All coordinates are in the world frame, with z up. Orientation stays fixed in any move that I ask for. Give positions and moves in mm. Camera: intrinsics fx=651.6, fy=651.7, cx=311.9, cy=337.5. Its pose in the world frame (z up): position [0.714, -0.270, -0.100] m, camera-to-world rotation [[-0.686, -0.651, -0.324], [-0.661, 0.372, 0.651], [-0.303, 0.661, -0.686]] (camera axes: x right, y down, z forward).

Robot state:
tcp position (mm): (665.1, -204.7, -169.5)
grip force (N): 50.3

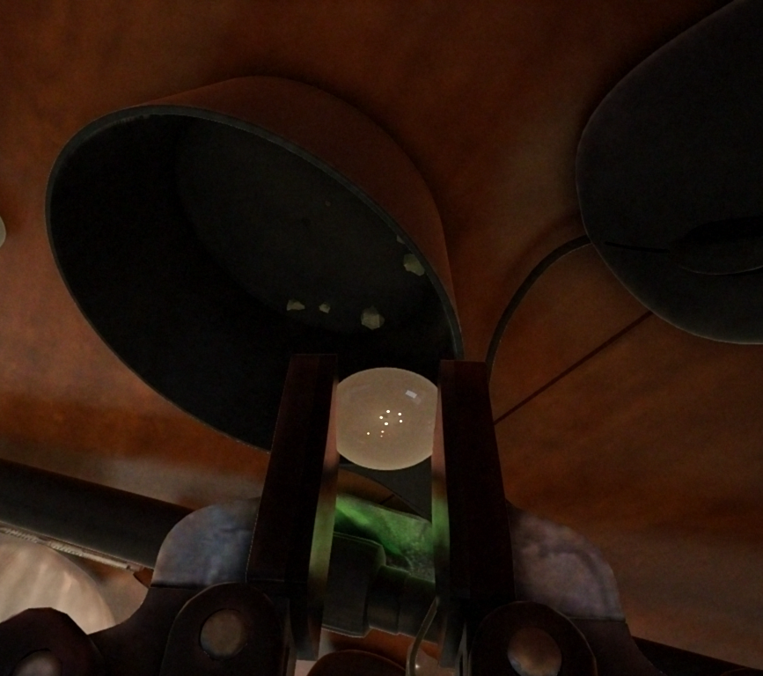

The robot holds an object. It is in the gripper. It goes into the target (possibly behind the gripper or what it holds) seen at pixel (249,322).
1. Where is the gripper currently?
(665.1, -204.7, -169.5)

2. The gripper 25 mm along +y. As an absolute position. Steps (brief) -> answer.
Now at (665.1, -204.7, -169.5)
Move by (0.0, 25.0, 0.0)
x: 665.1 + 0.0 = 665.1
y: -204.7 + 25.0 = -179.7
z: -169.5 + 0.0 = -169.5
Answer: (665.1, -179.7, -169.5)

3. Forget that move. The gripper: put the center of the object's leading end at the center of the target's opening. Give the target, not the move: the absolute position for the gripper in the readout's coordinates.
(682.4, -176.5, -188.5)
